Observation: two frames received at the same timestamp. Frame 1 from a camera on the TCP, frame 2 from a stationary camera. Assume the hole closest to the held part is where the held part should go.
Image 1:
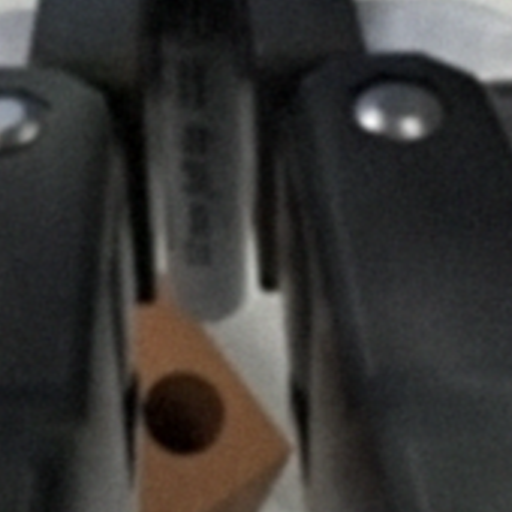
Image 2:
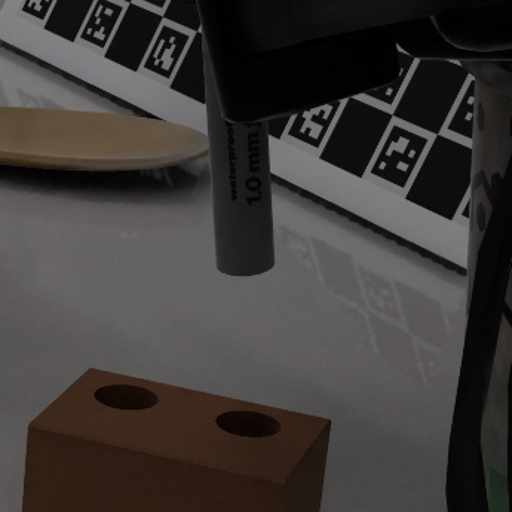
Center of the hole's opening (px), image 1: (184, 412)
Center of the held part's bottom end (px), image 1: (207, 283)
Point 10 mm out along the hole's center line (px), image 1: (195, 383)
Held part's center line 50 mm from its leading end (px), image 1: (198, 32)
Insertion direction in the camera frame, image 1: [-0.20, 0.68, 0.71]
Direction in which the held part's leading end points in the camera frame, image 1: [-0.01, 0.69, 0.72]
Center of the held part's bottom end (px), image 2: (245, 263)
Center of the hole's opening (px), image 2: (248, 423)
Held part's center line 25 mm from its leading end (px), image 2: (238, 138)
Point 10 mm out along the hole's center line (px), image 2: (253, 375)
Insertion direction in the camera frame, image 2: [-0.08, 0.92, 0.38]
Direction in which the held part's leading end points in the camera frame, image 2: [0.08, 0.88, 0.48]
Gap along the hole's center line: 31.3 mm
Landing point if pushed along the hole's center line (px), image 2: (228, 417)
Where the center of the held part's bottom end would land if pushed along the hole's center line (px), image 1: (171, 386)
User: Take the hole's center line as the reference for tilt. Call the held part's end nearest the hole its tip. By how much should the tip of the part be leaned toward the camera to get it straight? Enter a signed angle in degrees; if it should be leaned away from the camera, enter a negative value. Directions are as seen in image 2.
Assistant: 7°
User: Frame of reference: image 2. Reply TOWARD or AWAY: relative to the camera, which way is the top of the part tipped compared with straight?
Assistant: TOWARD
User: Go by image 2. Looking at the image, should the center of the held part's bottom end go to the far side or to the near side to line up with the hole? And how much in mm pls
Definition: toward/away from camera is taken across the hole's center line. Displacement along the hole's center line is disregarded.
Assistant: Near side, 1.8 mm
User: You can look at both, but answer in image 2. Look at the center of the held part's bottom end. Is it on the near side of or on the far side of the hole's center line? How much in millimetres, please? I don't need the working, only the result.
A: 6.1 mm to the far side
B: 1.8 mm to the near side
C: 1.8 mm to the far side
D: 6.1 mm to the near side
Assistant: C
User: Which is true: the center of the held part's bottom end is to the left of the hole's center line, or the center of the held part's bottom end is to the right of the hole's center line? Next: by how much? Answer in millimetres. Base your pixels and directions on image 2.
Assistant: Left, 3.9 mm
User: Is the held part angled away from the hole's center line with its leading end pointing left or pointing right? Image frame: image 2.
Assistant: Right
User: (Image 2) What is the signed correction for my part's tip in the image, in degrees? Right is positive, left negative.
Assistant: -9°
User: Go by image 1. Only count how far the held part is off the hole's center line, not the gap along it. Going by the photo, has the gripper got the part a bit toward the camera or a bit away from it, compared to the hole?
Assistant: A bit away from the camera, 3.0 mm.
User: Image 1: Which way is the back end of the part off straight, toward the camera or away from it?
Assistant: Toward the camera, by 4°.
